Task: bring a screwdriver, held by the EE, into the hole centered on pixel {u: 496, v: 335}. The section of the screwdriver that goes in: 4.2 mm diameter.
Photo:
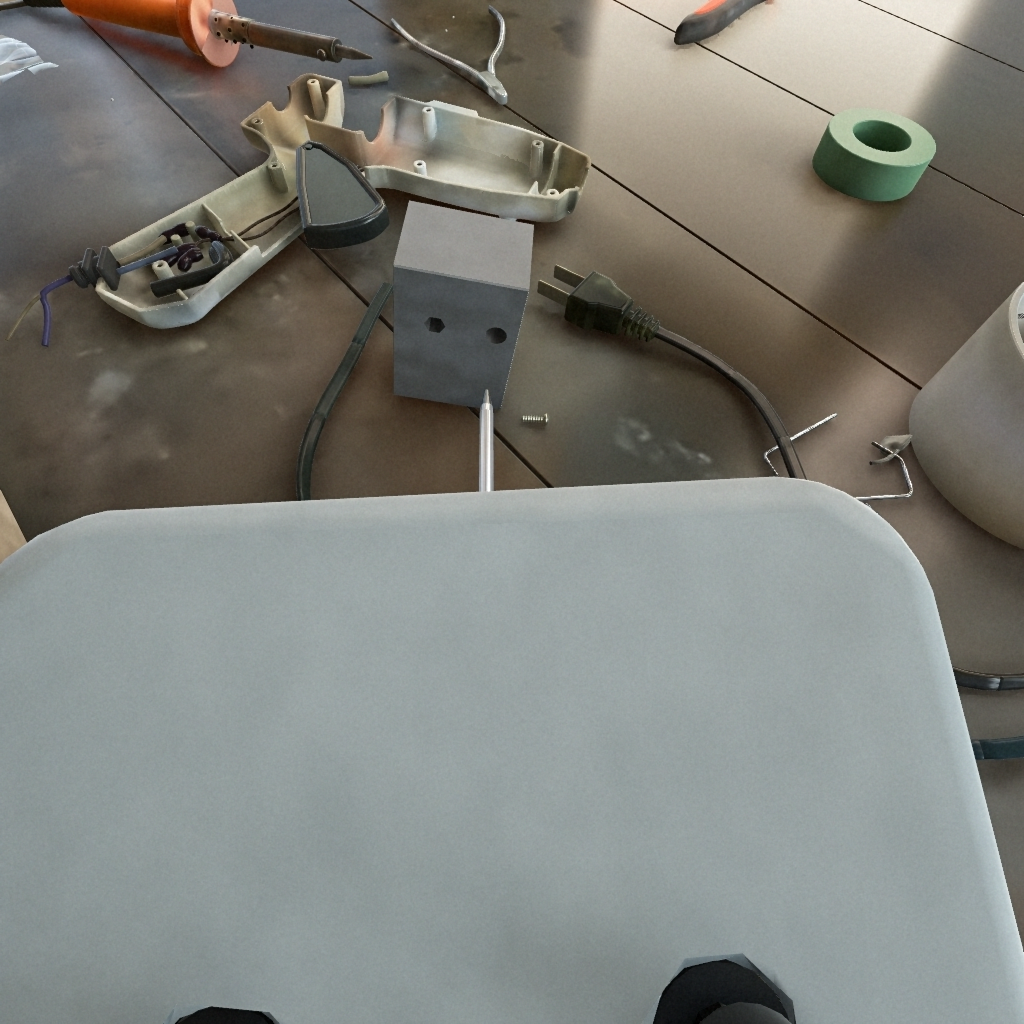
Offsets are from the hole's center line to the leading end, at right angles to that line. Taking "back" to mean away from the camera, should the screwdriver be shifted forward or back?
forward
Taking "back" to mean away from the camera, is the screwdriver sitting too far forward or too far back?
too far back
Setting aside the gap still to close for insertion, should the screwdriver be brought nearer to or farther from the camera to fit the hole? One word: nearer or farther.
nearer
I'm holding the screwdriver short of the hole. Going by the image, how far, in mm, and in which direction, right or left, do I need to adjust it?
1 mm, right
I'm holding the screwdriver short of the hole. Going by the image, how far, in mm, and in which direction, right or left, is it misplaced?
1 mm, left
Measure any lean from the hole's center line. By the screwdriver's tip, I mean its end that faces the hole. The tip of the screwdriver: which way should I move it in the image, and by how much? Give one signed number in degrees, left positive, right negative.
-5.0°
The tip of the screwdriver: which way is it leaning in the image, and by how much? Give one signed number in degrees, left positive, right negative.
5.0°
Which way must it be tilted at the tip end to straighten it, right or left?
right
